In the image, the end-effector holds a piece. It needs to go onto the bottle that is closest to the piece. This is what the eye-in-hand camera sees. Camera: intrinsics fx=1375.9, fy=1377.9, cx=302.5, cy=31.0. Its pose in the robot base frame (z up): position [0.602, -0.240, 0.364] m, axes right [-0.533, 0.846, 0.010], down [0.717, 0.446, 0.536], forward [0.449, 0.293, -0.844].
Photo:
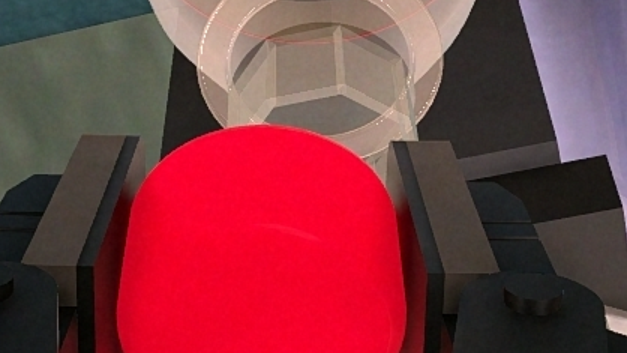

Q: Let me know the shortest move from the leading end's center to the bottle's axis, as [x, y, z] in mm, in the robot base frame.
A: [-1.1, 7.8, 0.0]
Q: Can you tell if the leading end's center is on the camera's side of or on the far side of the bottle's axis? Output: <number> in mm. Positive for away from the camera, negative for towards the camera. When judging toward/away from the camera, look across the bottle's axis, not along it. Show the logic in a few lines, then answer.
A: Leading end at (263, 224), bottle at (325, 165)
Gap along the axis ≈ 14.6 mm
Pushed straight on, it lands at (264, 144)
Its miss has a component of 21.7 px towards the camera
Scale that way ≈ 6.65 px/mm
Offset = 21.7 / 6.65 = 3.3 mm
Final answer: -3.3
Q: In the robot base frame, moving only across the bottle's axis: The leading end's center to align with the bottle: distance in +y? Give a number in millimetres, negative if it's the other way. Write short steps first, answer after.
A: Move right ≈ 7.2 mm, along [-0.54, 0.84, 0.00]
Move away from the camera ≈ 3.3 mm, along [0.84, 0.54, 0.00]
y: 7.2 × 0.84 + 3.3 × 0.54 = 7.8 mm
Final answer: 7.8
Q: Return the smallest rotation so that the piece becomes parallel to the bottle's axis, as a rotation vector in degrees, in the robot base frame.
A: [1, -1, 0]
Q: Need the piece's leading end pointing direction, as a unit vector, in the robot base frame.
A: [-0.01, -0.01, -1.00]
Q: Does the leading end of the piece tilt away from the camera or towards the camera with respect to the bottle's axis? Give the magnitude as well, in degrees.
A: towards, 1 degree
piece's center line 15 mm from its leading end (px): (261, 323)
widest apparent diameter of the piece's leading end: 264 px
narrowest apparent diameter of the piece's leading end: 201 px
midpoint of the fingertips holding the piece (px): (265, 238)
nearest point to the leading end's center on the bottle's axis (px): (328, 246)
